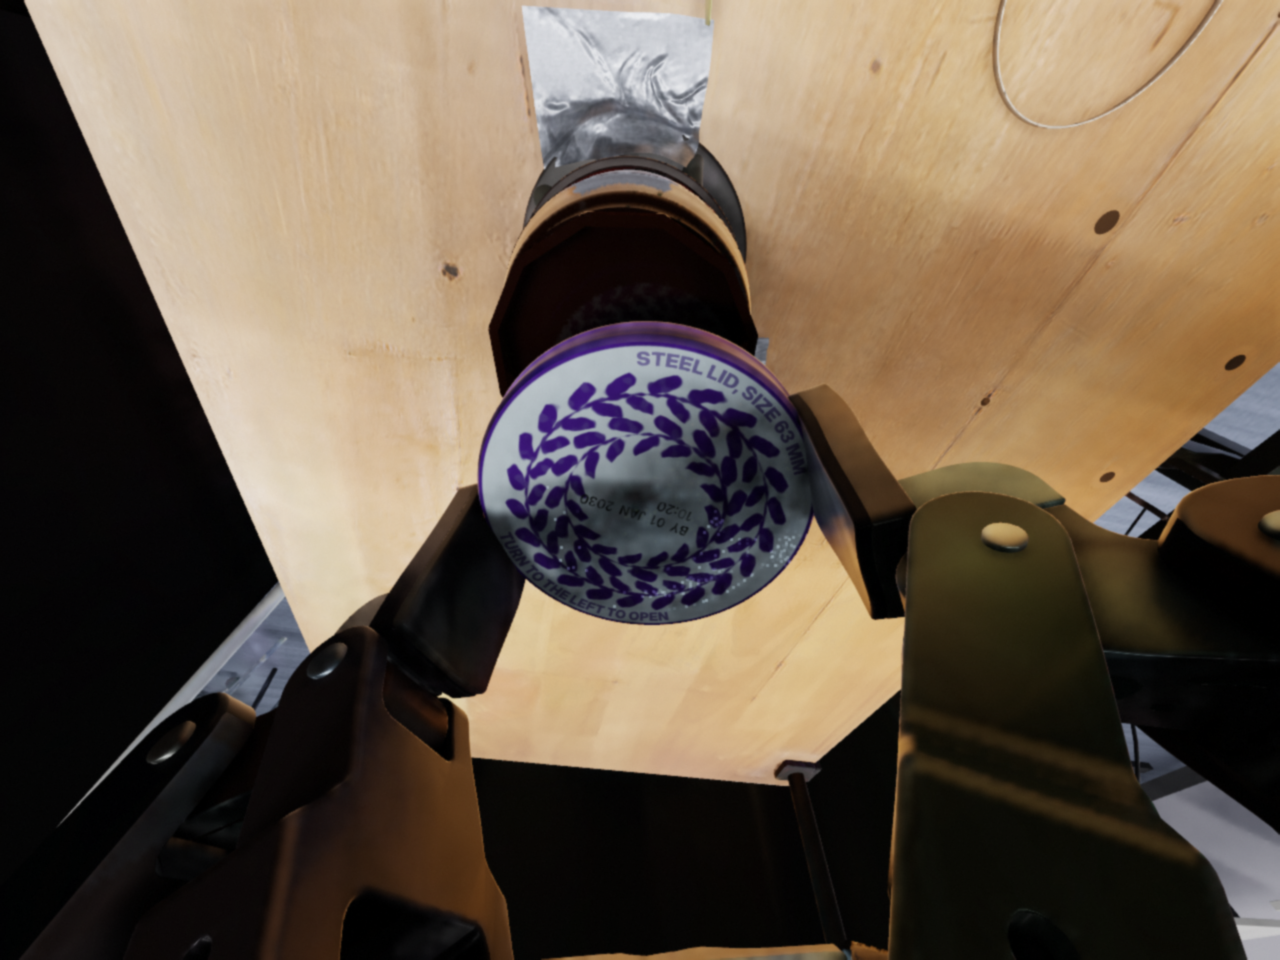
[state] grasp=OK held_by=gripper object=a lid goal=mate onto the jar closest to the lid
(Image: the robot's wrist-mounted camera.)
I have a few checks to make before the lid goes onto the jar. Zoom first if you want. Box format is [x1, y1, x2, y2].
[330, 90, 980, 740]
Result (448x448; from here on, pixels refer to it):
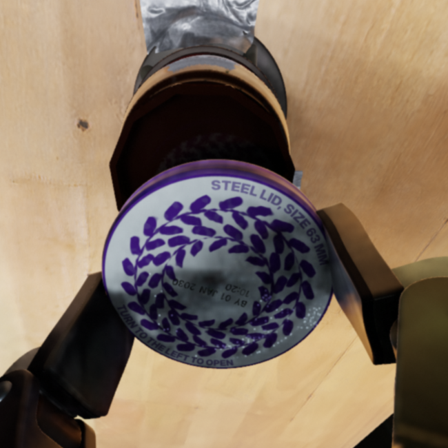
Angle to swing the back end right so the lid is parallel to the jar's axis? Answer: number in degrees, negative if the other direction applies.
2.8
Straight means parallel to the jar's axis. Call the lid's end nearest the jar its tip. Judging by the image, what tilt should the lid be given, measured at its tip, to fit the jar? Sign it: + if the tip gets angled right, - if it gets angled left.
-2.8°
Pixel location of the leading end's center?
[217, 273]
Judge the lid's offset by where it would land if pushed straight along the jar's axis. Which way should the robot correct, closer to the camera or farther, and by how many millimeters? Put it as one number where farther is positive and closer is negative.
-17.9 mm
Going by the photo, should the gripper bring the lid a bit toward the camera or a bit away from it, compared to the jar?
A bit toward the camera, 17.9 mm.
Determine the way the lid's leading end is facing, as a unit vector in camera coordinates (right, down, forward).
[0.05, -0.51, 0.86]
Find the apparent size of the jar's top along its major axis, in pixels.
186
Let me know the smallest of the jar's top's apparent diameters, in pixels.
178
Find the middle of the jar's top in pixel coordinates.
[202, 190]
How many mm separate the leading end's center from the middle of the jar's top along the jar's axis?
21.2 mm
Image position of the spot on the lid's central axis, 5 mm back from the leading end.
[217, 282]
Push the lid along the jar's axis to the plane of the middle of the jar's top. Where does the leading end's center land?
[217, 238]
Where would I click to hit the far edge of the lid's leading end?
[213, 351]
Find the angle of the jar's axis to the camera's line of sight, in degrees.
21.3
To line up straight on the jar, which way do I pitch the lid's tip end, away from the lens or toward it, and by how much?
Toward the lens, 5.6°
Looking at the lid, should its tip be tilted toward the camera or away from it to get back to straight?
toward
